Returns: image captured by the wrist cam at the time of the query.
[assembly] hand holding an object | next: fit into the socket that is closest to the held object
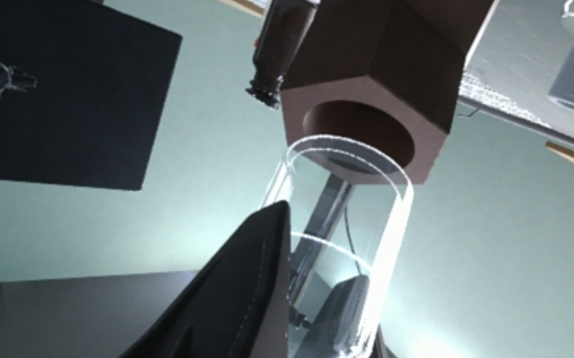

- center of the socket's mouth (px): (357, 141)
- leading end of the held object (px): (349, 174)
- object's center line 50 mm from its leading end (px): (294, 323)
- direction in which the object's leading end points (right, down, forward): [0.31, -0.85, 0.42]
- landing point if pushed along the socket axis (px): (368, 119)
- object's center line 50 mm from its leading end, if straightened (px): (297, 324)
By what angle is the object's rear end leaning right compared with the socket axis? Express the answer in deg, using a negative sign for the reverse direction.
-1
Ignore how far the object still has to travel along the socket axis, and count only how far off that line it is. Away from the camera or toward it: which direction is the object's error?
Toward the camera.
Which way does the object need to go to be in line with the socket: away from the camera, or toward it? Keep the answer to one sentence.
It needs to go away from the camera.
